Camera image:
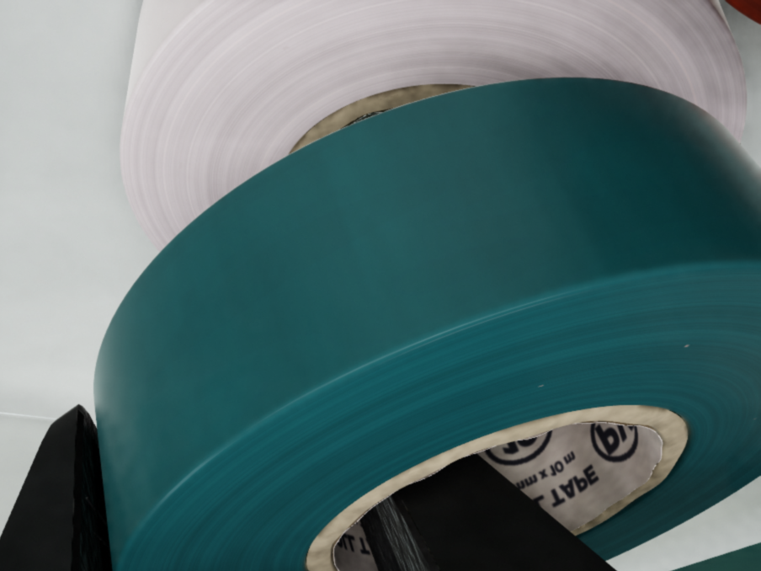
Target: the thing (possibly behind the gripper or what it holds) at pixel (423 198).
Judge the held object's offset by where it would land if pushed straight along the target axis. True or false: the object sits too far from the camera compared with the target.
False
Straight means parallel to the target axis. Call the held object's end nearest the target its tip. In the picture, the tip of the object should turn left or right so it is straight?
right
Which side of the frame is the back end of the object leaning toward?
Right
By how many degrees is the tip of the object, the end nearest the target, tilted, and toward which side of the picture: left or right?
15° to the left
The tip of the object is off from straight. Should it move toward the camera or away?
toward
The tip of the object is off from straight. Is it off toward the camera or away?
away
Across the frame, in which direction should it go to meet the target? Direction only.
right
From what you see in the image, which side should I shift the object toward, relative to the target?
The right
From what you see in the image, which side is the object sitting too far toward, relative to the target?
The left
